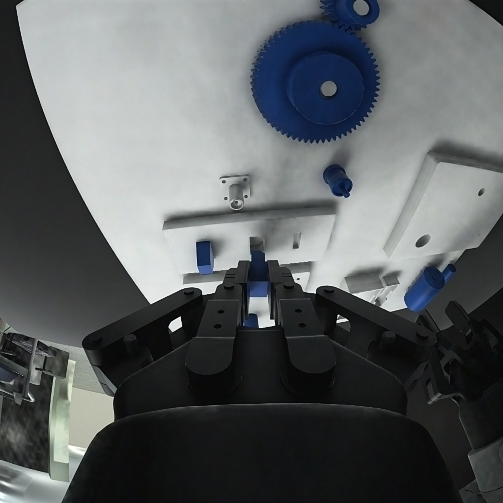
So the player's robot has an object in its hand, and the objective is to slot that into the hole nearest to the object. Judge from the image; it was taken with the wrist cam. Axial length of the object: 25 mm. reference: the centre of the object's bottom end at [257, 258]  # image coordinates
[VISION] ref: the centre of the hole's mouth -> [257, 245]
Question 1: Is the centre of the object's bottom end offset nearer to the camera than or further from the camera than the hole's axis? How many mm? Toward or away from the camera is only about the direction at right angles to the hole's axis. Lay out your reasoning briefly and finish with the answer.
Leading end at [257, 258], hole at [257, 245]
Gap along the axis ≈ 7.3 mm
Pushed straight in, it lands at [256, 250]
Its miss has a component of 4.6 px further from the camera
Scale that way ≈ 0.91 px/mm
Offset = 4.6 / 0.91 = 5.1 mm
=> Further, 5.1 mm

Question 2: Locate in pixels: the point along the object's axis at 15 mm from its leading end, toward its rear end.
[258, 276]

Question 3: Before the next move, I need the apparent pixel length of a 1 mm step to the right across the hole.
1.4

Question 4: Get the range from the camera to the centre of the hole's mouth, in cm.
17.3 cm

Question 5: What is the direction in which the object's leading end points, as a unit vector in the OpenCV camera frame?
[0.00, -0.79, 0.62]

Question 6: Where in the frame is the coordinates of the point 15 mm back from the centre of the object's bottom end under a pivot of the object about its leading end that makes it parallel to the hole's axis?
[260, 275]

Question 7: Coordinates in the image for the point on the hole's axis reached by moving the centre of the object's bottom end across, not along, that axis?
[258, 253]
